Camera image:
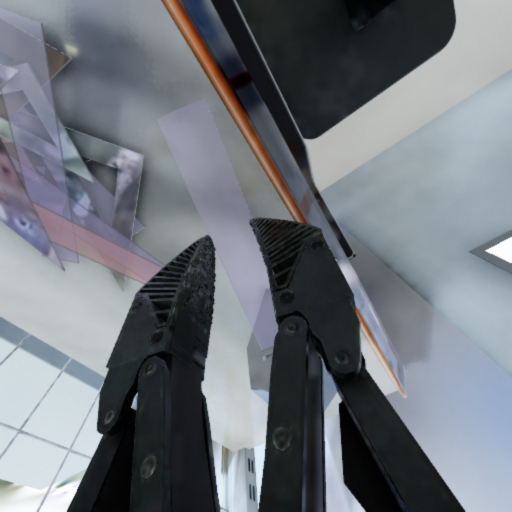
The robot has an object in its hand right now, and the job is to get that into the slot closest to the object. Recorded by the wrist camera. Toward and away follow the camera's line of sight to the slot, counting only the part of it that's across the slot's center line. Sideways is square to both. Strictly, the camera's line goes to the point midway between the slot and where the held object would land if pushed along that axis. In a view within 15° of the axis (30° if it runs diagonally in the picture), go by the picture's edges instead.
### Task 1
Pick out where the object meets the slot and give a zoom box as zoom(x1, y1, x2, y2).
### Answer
zoom(140, 230, 340, 430)
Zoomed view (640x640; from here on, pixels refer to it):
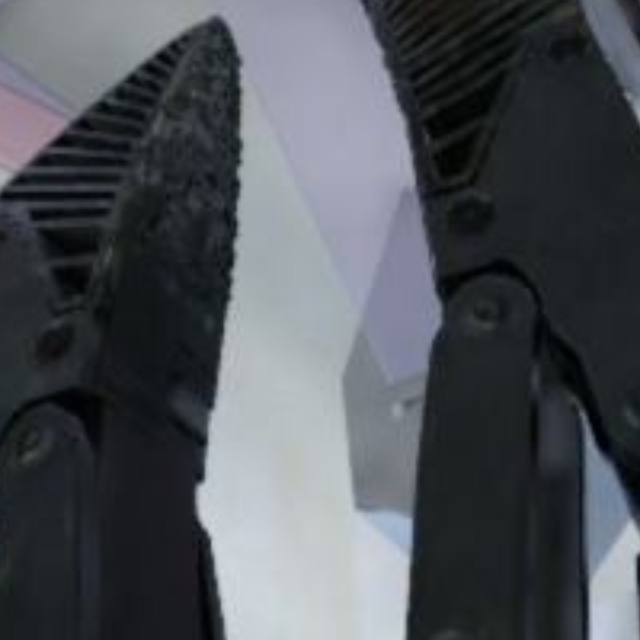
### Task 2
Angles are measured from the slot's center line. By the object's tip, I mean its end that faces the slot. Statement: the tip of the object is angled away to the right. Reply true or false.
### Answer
false
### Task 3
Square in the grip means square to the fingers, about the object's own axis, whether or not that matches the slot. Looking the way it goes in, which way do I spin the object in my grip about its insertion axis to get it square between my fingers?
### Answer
Clockwise
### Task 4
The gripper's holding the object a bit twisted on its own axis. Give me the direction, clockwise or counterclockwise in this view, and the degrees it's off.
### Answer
Counterclockwise, 6°
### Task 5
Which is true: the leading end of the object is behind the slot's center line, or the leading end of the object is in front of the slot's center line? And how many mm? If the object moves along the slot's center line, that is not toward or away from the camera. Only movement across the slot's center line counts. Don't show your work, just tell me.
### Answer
in front, 2.7 mm
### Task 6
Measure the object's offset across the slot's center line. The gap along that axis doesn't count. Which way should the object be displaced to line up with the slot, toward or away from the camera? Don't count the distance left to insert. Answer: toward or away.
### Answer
away
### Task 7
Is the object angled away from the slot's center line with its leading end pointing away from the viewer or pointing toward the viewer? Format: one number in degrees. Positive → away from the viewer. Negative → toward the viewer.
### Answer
-5
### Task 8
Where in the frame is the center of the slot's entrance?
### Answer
(455, 379)
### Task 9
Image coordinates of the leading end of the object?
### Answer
(448, 365)
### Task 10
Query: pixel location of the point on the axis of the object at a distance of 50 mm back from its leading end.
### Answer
(370, 181)
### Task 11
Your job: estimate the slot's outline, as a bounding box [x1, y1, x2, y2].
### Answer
[401, 345, 511, 413]
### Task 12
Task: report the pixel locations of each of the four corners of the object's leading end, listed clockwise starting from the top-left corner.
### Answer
(391, 382), (505, 342), (507, 346), (392, 387)
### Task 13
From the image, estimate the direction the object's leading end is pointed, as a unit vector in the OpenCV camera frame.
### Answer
[0.36, 0.88, 0.31]
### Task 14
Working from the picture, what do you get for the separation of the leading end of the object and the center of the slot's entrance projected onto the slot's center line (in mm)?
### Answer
7.4 mm
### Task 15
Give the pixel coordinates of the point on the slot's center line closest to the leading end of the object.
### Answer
(439, 361)
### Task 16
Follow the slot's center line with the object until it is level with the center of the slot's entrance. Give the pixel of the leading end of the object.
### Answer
(464, 382)
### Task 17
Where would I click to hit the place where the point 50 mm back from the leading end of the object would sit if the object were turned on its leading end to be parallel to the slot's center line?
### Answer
(327, 225)
